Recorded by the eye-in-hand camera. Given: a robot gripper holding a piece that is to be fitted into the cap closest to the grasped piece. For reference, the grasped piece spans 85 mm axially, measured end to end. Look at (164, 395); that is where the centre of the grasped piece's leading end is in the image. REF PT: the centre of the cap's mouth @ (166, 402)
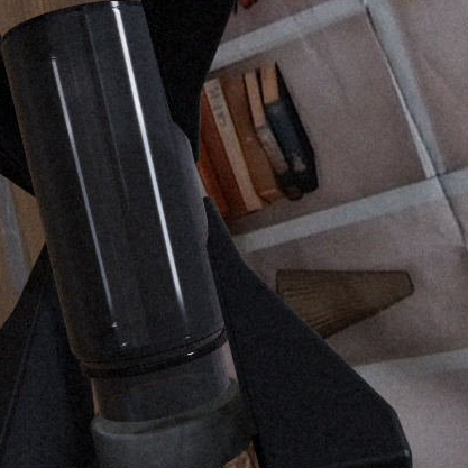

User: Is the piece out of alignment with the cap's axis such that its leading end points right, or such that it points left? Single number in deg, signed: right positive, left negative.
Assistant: -1

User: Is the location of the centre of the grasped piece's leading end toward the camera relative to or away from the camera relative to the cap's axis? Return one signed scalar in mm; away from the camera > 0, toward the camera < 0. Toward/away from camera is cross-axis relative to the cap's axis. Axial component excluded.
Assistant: 2.0

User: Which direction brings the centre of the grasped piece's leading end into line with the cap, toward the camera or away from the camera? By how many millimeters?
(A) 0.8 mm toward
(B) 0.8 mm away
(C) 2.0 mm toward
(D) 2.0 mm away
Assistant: C
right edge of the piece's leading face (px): (228, 379)
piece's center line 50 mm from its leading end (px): (116, 181)
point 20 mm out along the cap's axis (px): (145, 317)
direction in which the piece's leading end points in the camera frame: [0.22, 0.98, 0.04]
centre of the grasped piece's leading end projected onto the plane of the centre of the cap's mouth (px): (165, 400)
